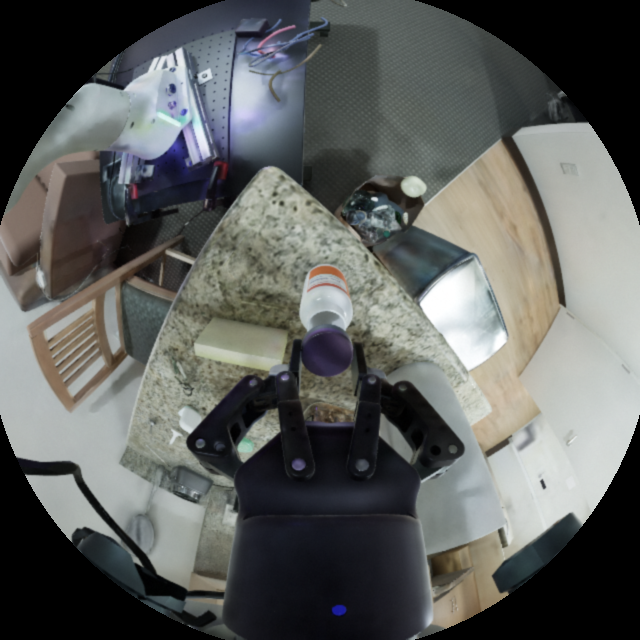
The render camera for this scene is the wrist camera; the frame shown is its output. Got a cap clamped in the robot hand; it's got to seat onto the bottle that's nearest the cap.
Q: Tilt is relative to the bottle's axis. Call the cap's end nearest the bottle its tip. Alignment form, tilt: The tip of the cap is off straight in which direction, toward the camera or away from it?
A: The tip is off straight by 9° away from the camera.

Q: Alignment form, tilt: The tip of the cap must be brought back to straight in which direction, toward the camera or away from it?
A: The tip must be brought back 9° toward the camera.

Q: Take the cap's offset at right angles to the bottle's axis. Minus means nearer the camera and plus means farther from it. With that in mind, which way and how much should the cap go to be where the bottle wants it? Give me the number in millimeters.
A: -4.4 mm

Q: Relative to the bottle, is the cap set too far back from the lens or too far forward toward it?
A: Too far back from the lens, 4.4 mm.

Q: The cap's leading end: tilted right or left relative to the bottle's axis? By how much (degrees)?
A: Left, 2 deg
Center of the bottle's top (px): (326, 327)
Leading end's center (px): (326, 347)
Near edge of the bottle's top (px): (326, 309)
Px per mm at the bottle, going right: 1.2
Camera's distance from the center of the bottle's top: 19.5 cm
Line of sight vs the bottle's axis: 33 deg
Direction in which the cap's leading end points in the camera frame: [-0.01, -0.37, 0.93]
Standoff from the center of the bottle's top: 22.0 mm
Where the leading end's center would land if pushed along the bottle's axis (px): (326, 331)
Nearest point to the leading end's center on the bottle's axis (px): (326, 342)
